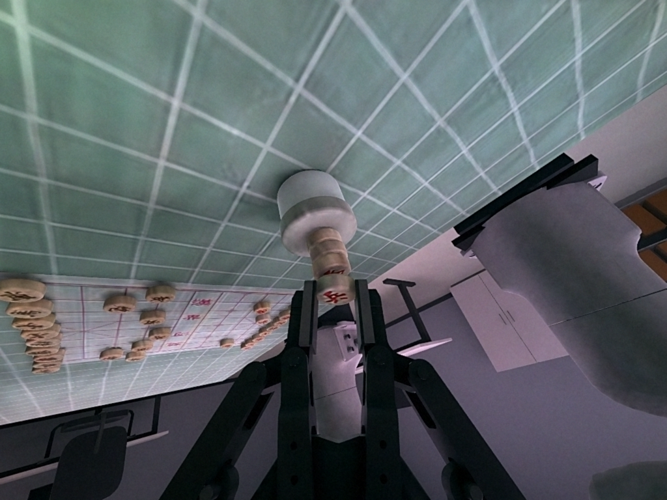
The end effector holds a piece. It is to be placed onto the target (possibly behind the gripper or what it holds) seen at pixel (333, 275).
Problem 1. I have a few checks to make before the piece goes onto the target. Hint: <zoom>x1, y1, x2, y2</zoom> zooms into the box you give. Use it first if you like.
<zoom>280, 230, 380, 330</zoom>
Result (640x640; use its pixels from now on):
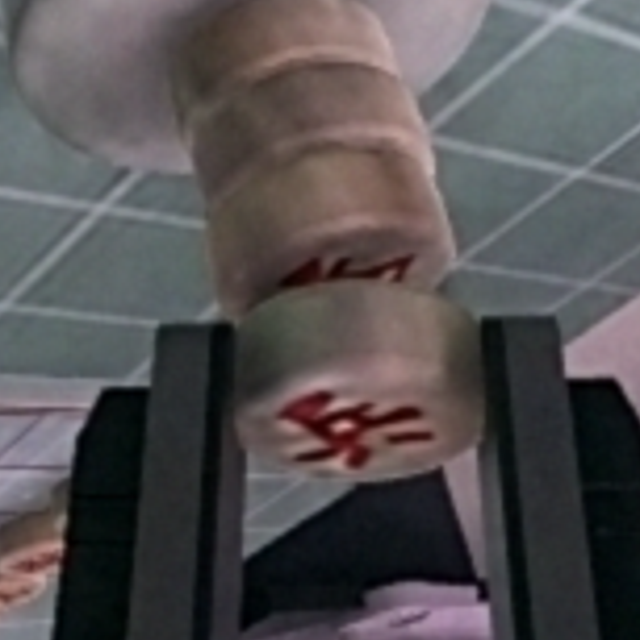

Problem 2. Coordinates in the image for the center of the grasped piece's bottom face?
(357, 338)

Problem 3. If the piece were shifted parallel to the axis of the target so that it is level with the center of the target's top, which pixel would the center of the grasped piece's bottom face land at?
(339, 278)

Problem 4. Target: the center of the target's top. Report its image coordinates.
(341, 289)

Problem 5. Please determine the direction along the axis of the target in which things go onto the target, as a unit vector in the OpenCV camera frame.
[-0.26, -0.82, 0.51]

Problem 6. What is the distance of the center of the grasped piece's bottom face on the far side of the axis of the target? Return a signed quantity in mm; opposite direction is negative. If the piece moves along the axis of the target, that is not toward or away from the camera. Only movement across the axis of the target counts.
-2.5

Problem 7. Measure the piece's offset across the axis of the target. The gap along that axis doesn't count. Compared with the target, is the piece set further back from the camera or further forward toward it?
Further forward

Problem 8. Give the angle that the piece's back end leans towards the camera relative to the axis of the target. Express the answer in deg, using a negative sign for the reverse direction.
+7

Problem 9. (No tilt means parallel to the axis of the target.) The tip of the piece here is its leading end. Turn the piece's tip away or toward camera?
toward

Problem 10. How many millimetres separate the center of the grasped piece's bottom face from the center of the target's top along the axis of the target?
6.8 mm

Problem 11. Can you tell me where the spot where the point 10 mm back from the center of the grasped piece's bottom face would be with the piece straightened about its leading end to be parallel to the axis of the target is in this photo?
(386, 432)

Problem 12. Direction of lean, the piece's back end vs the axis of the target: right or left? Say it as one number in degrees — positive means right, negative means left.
-14

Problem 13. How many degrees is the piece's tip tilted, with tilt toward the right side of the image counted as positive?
14°

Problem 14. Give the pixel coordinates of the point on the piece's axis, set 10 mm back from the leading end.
(360, 432)
